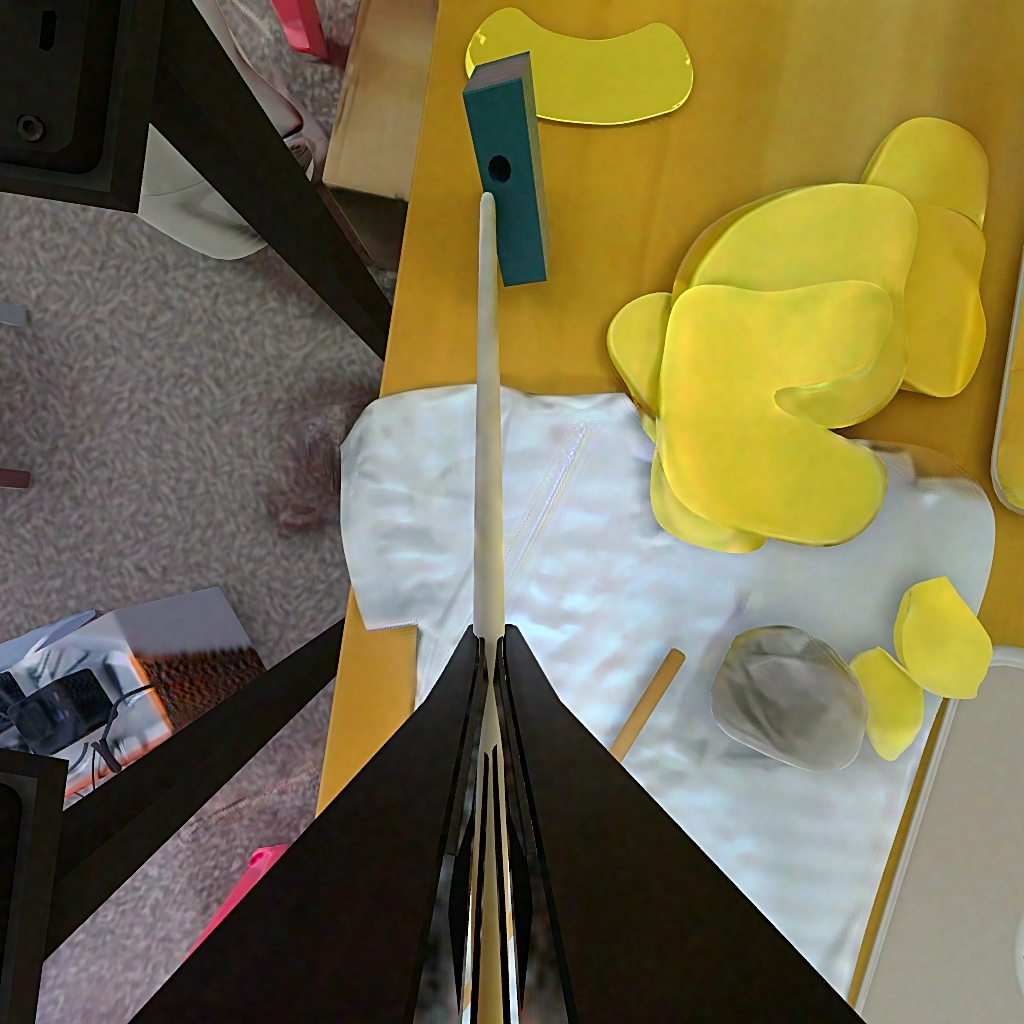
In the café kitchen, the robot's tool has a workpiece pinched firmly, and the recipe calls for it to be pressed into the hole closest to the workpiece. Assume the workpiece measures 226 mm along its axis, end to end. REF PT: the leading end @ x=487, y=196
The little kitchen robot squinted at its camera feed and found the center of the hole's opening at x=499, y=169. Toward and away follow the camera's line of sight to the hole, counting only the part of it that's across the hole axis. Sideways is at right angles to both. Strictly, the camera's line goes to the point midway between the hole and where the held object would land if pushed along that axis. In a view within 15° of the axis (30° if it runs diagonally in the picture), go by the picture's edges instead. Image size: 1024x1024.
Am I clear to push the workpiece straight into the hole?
No. Swing the workpiece's back end 11° to the left and 11° nearer to the camera, pivoting on its leading end. Move the workpiece 1.3 mm to the right and 5.8 mm nearer to the camera. Then push it straight in.

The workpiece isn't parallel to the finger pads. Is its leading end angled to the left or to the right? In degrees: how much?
0°

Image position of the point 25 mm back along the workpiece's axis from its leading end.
x=487, y=255

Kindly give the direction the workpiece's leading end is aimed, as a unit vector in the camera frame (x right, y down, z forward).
[-0.02, -0.96, 0.27]

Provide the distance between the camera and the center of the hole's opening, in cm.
17.1 cm

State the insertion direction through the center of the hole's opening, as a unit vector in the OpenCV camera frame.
[0.10, -0.86, 0.50]

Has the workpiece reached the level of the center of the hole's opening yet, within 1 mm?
No

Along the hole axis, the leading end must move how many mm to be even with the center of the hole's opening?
6.4 mm

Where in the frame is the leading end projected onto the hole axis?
x=497, y=178

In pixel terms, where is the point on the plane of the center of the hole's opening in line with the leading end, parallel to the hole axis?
x=490, y=187
